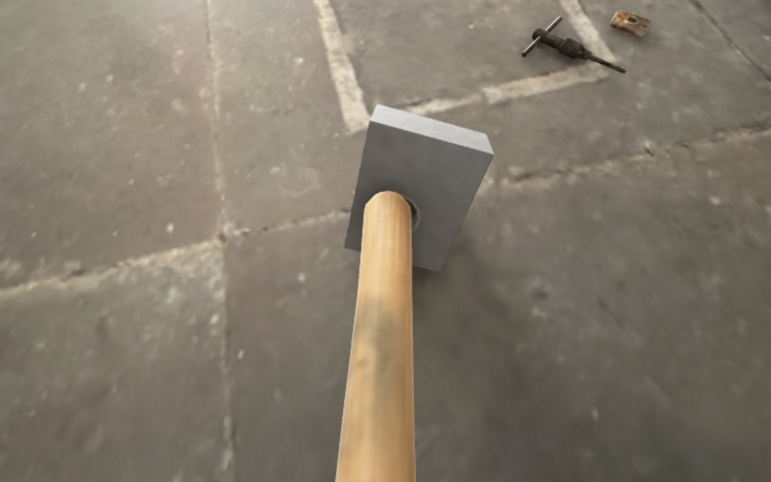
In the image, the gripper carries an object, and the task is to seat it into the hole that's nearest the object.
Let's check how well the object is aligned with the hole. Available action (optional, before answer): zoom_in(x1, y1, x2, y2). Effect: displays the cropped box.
zoom_in(250, 70, 480, 300)
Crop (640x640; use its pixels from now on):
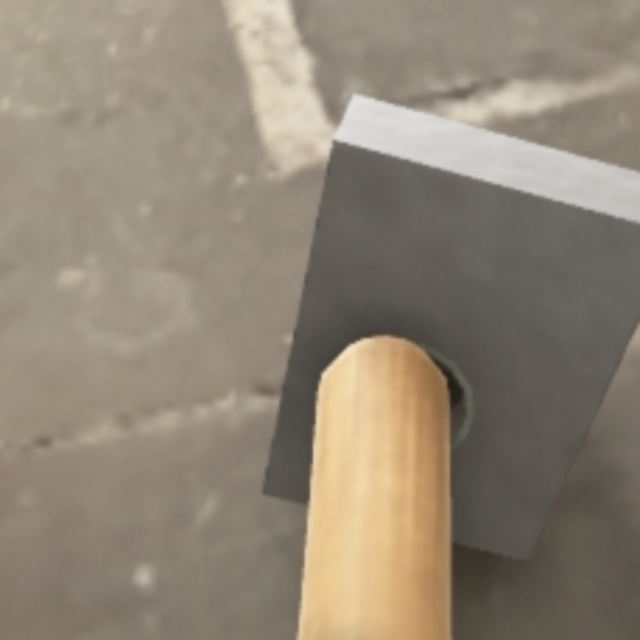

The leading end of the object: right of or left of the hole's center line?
left

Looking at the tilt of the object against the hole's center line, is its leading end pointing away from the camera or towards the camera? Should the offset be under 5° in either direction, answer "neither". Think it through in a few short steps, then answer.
If it were straight, the object would be seen about 31° from end-on
It's seen about 41° from end-on
Its tail end leans 41 - 31 = 10° away from the camera, so its leading end points towards the camera
So: towards

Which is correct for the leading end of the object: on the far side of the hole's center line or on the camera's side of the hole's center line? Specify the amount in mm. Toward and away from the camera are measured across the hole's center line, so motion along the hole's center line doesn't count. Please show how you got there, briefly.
Leading end at [383, 374], hole at [396, 407]
Gap along the axis ≈ 3.8 mm
Pushed straight in, it lands at [384, 365]
Its miss has a component of 39.3 px towards the camera
Scale that way ≈ 3.78 px/mm
Offset = 39.3 / 3.78 = 10.4 mm
So: 10.4 mm to the camera's side

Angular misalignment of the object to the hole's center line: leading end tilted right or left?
left

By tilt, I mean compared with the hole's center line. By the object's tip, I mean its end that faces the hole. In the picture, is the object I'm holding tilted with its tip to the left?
Yes

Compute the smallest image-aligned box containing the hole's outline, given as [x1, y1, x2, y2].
[328, 346, 466, 464]

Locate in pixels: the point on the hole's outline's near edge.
[407, 346]

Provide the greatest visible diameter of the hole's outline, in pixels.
139

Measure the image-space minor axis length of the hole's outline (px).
116

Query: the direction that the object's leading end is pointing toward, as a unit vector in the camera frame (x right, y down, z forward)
[0.00, -0.74, 0.67]
